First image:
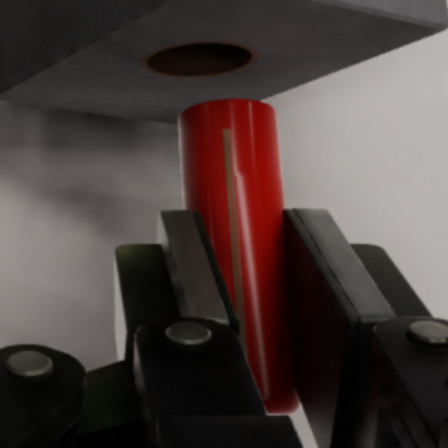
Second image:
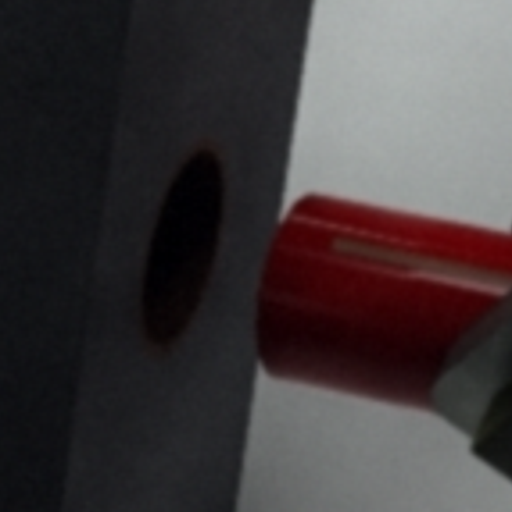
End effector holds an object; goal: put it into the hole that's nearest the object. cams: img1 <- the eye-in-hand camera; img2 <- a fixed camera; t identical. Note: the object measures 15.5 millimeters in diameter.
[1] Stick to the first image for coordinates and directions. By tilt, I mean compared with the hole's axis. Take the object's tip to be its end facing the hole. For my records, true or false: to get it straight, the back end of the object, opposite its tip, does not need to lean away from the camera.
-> False
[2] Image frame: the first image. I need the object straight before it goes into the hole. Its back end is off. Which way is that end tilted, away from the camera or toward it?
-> Toward the camera.
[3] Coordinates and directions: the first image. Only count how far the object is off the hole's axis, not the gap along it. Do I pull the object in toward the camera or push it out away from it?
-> Pull it in toward the camera, 7.4 mm.
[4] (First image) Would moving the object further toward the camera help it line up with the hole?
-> Yes
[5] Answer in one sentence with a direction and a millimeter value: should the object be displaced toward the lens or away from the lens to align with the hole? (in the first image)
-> It should be displaced 7.4 mm toward the lens.
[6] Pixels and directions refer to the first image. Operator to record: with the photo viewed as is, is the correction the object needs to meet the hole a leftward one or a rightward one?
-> Leftward
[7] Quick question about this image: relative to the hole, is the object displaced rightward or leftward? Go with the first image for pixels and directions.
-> It's displaced rightward.
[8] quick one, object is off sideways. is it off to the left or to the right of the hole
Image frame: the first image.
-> to the right
